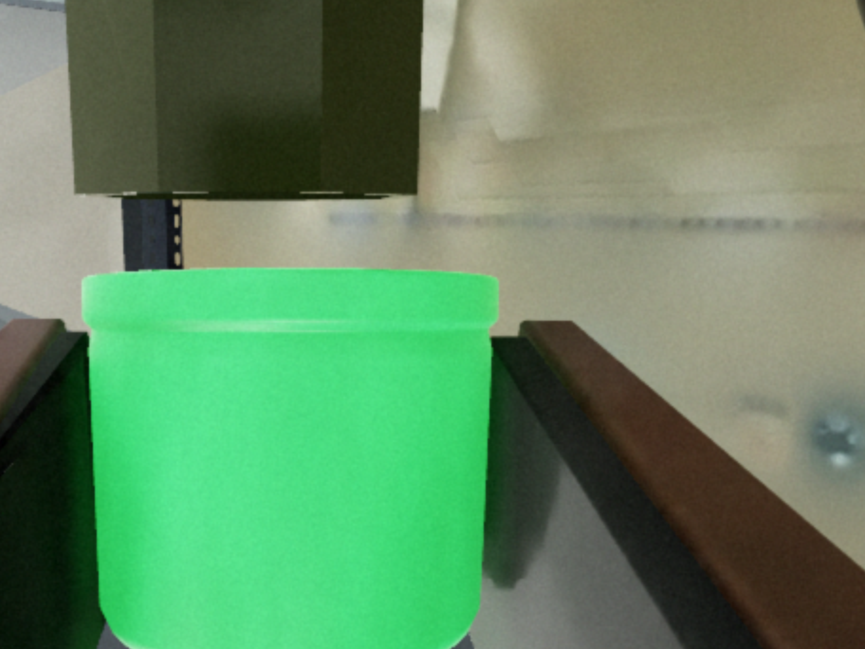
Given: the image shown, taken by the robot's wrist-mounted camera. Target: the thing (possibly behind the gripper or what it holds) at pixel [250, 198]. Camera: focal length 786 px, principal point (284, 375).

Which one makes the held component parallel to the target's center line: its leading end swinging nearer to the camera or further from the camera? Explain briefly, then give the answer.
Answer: If it were straight, the held component would be seen about 95° from end-on
It's seen about 87° from end-on
Its back end leans 95 - 87 = 8° nearer to the camera, so its leading end points further from the camera
Final answer: nearer
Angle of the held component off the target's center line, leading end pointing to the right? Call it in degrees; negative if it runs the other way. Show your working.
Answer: Leading end at (289, 279)
20 mm back along its center line: (289, 541)
If it were straight, that would be at (290, 530)
The difference has a component of 1.2 px to the left
At about 12.75 px/mm, that's 1.2 / 12.75 = 0.1 mm
Its back end leans asin(0.1 / 20) = 0° that way
Final answer: 0
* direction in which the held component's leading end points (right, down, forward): [0.00, -1.00, -0.08]
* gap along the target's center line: 6.0 mm
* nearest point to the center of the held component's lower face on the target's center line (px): (251, 279)
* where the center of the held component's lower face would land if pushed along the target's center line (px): (289, 198)
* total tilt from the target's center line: 7 degrees
